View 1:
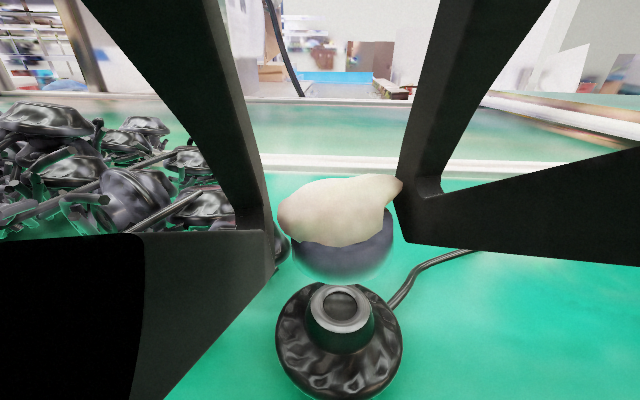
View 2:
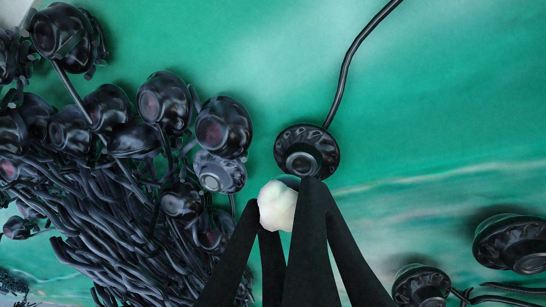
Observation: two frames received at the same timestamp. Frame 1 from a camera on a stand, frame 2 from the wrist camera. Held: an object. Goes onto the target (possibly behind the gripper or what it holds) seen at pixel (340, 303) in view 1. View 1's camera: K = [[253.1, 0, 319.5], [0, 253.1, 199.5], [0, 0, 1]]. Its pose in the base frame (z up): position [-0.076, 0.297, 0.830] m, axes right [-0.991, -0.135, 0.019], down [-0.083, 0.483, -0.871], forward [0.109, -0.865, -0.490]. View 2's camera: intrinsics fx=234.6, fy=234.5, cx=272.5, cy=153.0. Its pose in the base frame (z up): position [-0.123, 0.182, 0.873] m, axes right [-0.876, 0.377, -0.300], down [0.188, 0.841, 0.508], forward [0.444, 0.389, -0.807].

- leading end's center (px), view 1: [341, 248]
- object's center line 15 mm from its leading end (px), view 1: [339, 194]
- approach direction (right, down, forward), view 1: [-0.02, 0.87, 0.49]
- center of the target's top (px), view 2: [301, 166]
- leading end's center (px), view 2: [291, 195]
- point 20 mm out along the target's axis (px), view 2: [293, 188]
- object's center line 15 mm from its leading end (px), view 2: [279, 216]
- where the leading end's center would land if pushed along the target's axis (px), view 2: [301, 169]
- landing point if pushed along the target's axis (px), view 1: [336, 308]
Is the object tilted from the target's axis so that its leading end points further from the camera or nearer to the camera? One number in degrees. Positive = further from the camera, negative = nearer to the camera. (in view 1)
-2.8
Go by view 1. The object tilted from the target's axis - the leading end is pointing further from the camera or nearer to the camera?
nearer
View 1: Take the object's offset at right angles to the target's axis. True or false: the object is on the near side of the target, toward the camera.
True
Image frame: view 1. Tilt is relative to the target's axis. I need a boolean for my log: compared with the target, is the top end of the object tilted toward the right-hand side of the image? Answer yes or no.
no
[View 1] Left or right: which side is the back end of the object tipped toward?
Left
